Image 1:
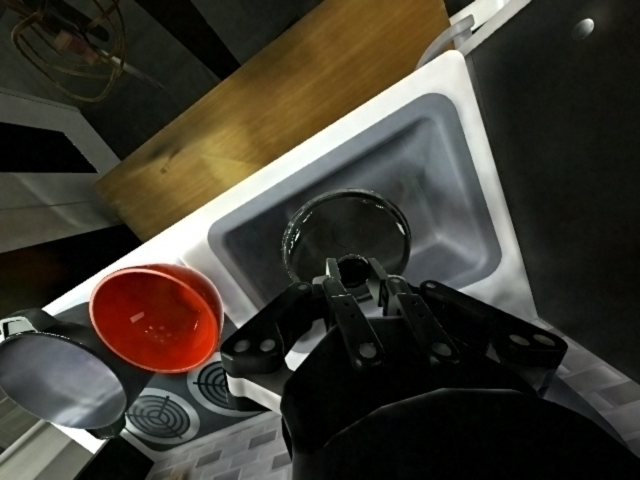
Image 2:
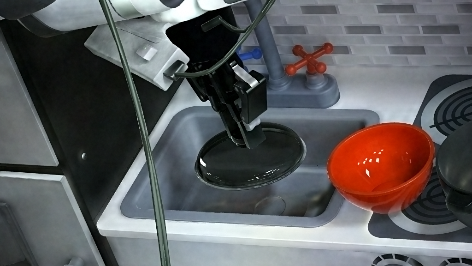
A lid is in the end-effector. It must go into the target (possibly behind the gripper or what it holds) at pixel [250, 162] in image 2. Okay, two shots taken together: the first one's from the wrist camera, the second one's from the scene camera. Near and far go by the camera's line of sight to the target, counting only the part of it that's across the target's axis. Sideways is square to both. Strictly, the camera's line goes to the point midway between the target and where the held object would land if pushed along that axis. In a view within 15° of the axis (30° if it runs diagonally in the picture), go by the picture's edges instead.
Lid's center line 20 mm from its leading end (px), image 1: (349, 263)
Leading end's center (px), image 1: (346, 251)
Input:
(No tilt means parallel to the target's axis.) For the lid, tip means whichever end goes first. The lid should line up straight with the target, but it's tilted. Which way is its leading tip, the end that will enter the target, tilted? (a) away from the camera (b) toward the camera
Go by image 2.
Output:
b
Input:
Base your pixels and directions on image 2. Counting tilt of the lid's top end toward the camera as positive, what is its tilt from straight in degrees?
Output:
-6°
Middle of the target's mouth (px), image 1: (355, 251)
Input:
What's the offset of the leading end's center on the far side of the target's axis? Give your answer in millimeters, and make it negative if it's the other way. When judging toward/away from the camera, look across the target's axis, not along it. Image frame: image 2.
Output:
-11.0
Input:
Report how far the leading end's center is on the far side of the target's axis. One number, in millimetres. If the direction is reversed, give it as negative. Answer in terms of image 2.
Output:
-11.0
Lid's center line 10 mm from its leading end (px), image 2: (248, 152)
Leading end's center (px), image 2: (250, 160)
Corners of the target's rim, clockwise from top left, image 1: (219, 237), (435, 109), (489, 264), (300, 347)
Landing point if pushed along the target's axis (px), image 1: (345, 247)
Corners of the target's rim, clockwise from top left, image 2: (186, 113), (369, 117), (321, 217), (130, 208)
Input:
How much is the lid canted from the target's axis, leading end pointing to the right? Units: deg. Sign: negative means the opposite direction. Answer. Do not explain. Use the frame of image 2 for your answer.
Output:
-6
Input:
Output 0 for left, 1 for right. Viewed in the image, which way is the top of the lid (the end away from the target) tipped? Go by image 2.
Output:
1
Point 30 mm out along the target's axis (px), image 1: (360, 263)
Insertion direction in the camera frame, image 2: [0.28, 0.76, 0.59]
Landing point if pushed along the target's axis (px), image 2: (253, 168)
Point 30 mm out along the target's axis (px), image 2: (242, 141)
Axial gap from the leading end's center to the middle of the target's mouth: 11.4 mm
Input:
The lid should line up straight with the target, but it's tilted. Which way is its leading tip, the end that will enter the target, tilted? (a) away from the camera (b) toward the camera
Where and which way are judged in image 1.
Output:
b
